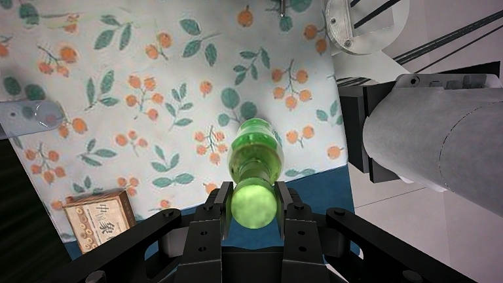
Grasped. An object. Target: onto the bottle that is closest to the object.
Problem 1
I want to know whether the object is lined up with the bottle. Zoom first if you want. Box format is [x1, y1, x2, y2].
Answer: [200, 120, 300, 220]
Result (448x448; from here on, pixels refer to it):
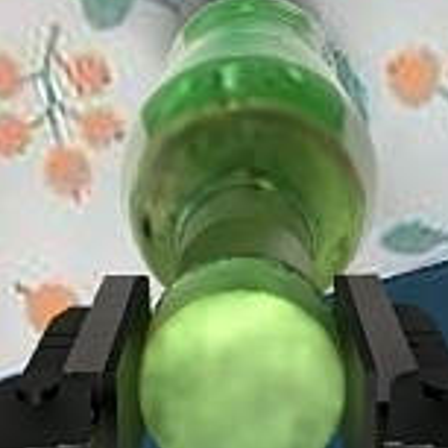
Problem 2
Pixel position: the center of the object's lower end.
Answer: (243, 344)
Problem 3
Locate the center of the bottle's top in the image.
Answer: (244, 282)
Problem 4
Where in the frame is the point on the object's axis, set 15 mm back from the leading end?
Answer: (241, 385)
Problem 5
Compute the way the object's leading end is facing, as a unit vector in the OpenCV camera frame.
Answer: [0.02, -0.13, 0.99]
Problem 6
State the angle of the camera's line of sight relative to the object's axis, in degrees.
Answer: 22 degrees
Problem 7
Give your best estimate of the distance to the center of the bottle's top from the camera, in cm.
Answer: 17.8 cm
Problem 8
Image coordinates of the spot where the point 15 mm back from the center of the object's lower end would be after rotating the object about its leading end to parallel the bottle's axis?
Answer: (241, 394)
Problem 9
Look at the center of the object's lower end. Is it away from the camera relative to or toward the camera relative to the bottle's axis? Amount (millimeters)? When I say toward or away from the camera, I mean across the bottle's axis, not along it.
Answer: away, 0.2 mm
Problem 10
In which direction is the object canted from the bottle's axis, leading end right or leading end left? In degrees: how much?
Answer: 0 degrees
